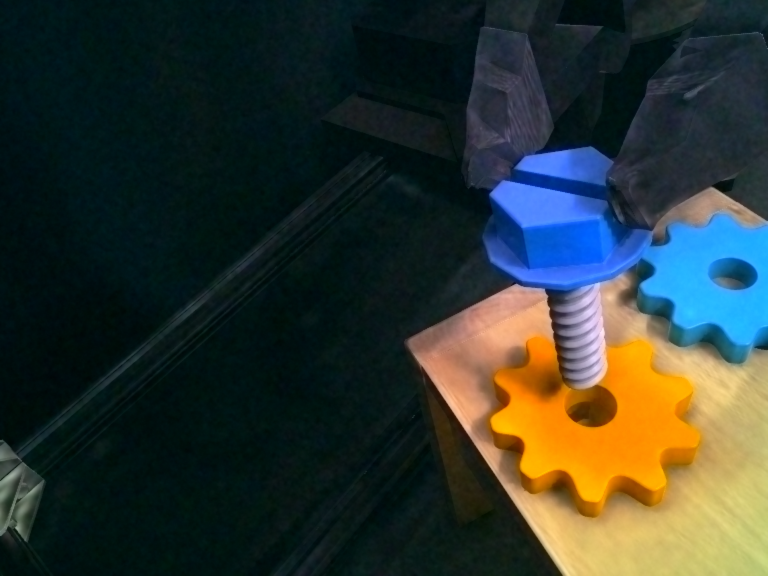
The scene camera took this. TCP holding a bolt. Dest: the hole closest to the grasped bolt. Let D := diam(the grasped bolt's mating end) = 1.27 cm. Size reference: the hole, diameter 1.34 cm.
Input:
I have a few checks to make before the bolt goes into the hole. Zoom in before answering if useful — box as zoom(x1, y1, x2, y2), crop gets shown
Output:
zoom(460, 220, 720, 480)
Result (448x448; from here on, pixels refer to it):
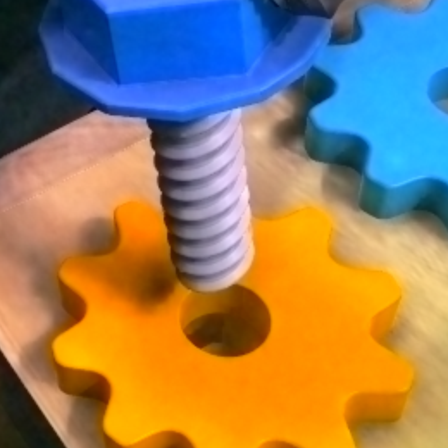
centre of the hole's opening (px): [224, 318]
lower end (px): [211, 267]
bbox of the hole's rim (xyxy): [179, 281, 270, 356]
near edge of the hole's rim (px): [222, 356]
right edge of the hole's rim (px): [270, 323]
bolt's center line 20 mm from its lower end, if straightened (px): [215, 182]
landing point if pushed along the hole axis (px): [209, 312]
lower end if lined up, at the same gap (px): [227, 272]
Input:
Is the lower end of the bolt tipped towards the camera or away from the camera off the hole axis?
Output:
towards
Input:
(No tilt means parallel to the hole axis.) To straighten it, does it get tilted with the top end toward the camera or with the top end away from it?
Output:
Top toward
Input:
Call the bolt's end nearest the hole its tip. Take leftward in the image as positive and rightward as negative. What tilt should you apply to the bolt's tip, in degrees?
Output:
6°
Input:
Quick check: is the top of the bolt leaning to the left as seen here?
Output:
Yes.
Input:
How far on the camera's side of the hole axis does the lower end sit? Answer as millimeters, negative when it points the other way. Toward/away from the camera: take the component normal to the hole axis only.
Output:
-0.7
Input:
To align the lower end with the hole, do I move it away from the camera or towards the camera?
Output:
towards
